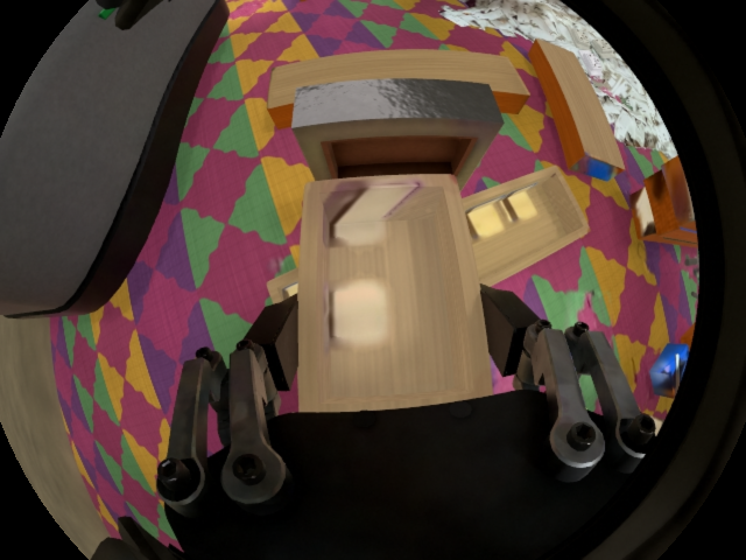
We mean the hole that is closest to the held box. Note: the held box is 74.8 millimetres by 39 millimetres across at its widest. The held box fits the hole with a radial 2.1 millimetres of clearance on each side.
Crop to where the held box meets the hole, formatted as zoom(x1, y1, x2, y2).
zoom(120, 60, 530, 470)
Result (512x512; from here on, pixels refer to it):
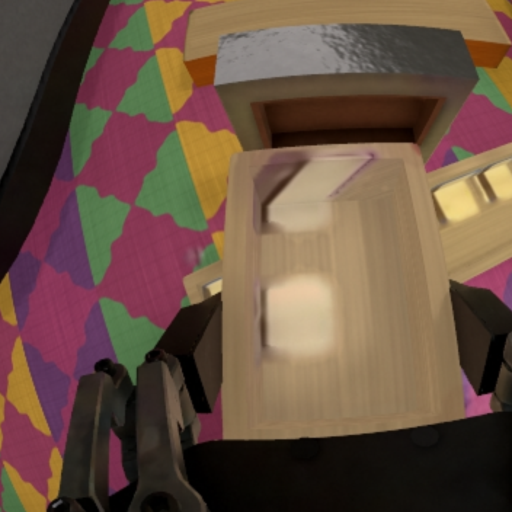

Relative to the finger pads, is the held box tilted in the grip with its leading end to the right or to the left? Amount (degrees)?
0 degrees

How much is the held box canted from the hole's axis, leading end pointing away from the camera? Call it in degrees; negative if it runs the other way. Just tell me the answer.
11

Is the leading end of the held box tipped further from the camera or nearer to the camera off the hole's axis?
Further

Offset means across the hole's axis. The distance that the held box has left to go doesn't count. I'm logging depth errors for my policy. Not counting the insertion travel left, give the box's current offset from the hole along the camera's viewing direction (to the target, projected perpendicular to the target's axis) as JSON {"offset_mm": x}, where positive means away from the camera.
{"offset_mm": -5.7}

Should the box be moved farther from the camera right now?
Yes
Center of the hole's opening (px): [347, 124]
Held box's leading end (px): [325, 173]
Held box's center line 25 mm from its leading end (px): [329, 223]
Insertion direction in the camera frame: [-0.06, -0.99, 0.13]
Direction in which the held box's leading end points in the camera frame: [-0.05, -0.95, 0.32]
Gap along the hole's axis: 27.9 mm
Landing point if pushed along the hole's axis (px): [320, 120]
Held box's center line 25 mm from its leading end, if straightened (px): [329, 227]
